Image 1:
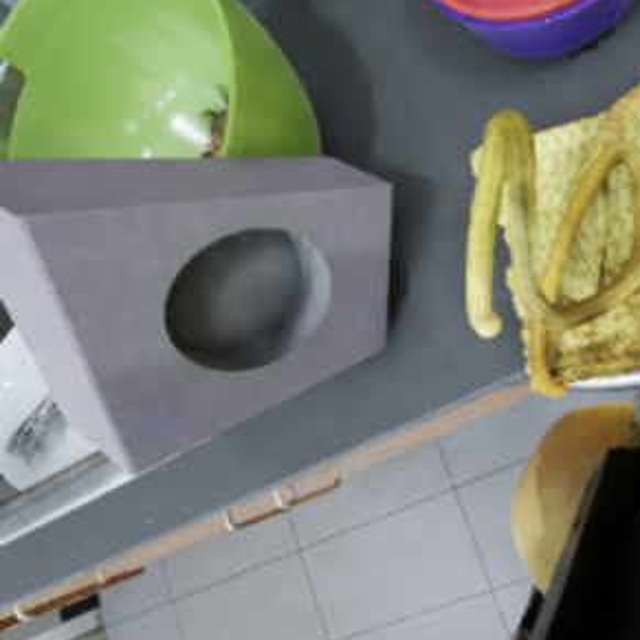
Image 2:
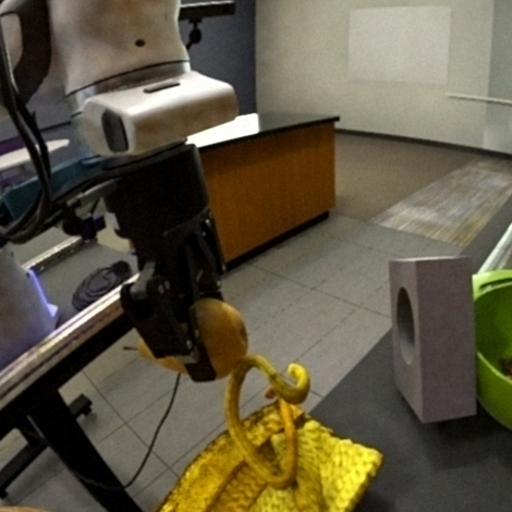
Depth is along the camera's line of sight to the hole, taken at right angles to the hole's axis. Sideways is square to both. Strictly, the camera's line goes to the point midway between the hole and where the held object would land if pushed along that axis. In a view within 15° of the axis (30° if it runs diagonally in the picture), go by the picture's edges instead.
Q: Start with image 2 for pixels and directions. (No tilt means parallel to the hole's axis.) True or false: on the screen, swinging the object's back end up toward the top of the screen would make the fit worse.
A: False

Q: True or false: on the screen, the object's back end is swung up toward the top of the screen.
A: False

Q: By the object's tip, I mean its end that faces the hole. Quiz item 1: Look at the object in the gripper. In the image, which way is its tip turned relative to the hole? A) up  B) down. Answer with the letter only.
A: A

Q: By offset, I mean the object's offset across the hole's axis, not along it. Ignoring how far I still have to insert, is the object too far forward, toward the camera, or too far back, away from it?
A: It's too far forward.

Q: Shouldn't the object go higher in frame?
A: No

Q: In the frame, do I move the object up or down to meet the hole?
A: down

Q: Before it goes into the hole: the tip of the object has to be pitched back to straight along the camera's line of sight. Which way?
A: Away from the lens
